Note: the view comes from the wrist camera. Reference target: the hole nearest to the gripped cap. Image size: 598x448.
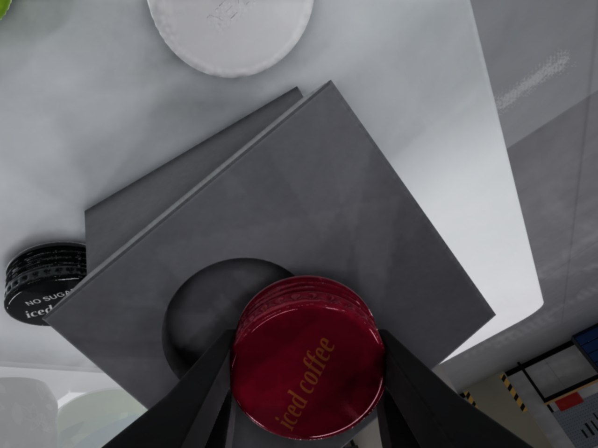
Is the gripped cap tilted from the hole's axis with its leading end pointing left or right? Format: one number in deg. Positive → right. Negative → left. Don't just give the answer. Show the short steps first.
Leading end at [306, 338]
10 mm back along its center line: [307, 359]
If it were straight, that would be at [314, 356]
The difference has a component of 7.7 px left
At about 3.97 px/mm, that's 7.7 / 3.97 = 1.9 mm
Its back end leans asin(1.9 / 10) = 11° that way, so its leading end points right
Answer: 11
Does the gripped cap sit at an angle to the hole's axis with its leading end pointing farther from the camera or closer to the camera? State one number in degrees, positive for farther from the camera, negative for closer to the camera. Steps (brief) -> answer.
If it were straight, the gripped cap would be seen about 30° from end-on
It's seen about 31° from end-on
Its back end leans 31 - 30 = 1° farther from the camera, so its leading end points closer to the camera
Answer: -1
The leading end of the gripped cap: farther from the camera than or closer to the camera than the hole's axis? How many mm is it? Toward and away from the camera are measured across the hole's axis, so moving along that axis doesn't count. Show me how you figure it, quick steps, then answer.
Leading end at [306, 338], hole at [242, 332]
Gap along the axis ≈ 5.2 mm
Pushed straight in, it lands at [302, 329]
Its miss has a component of 16.0 px farther from the camera
Scale that way ≈ 3.21 px/mm
Offset = 16.0 / 3.21 = 5.0 mm
Answer: Farther, 5.0 mm
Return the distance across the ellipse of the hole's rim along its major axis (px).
157 px
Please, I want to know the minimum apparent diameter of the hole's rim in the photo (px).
141 px
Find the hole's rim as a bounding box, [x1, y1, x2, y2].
[161, 257, 317, 402]
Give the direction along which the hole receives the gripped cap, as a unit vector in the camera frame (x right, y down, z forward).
[-0.19, -0.18, 0.96]
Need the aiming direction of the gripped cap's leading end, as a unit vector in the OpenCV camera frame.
[-0.01, -0.25, 0.97]
